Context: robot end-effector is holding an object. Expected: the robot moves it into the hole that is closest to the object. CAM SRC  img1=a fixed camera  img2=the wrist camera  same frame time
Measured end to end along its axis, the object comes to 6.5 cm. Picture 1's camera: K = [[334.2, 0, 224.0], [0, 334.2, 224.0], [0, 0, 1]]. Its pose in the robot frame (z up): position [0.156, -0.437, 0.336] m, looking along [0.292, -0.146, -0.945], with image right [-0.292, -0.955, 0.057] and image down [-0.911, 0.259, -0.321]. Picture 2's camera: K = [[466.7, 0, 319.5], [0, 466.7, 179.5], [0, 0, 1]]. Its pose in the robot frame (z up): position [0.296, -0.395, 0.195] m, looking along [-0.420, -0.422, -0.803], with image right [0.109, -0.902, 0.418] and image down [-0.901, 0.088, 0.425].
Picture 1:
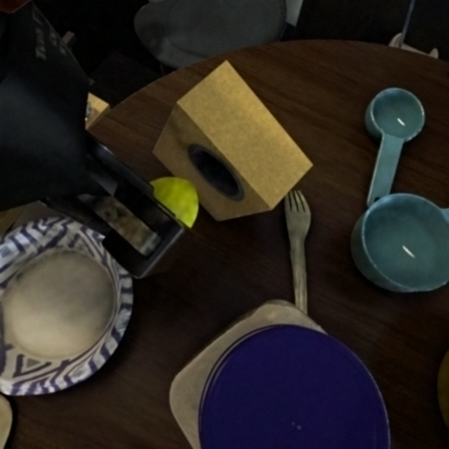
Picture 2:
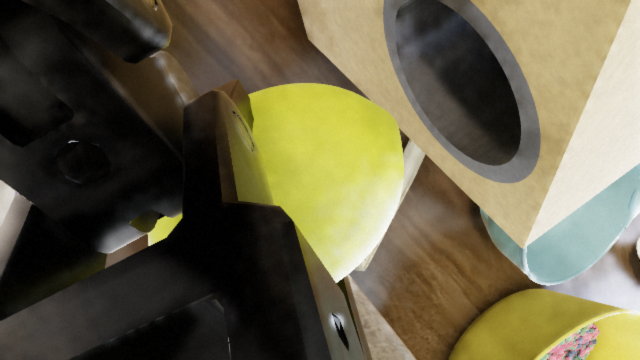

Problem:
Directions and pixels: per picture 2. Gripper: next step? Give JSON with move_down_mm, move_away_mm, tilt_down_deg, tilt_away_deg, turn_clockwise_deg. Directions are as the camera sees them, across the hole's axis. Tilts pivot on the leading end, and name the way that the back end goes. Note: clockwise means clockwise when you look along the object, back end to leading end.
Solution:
{"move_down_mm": 0.6, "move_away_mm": 8.3, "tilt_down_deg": 0, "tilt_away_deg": -1, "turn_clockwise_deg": 0}
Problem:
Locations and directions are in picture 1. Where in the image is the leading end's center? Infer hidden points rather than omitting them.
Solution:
(191, 183)
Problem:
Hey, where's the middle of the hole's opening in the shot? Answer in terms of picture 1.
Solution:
(215, 173)
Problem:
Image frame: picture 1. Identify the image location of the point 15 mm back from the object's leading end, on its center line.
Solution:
(177, 197)
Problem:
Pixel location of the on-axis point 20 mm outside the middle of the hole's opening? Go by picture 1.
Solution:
(197, 190)
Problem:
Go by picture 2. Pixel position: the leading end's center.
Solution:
(394, 120)
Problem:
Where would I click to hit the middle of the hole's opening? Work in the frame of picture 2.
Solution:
(450, 86)
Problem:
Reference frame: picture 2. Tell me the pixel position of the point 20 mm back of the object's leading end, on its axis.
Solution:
(323, 166)
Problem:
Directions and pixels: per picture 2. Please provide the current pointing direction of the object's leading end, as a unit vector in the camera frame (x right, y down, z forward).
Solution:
[0.83, -0.54, 0.12]
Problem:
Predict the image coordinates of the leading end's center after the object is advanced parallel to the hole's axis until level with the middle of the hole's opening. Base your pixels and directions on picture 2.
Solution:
(463, 75)
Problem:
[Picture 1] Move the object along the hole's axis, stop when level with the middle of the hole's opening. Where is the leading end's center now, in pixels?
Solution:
(210, 165)
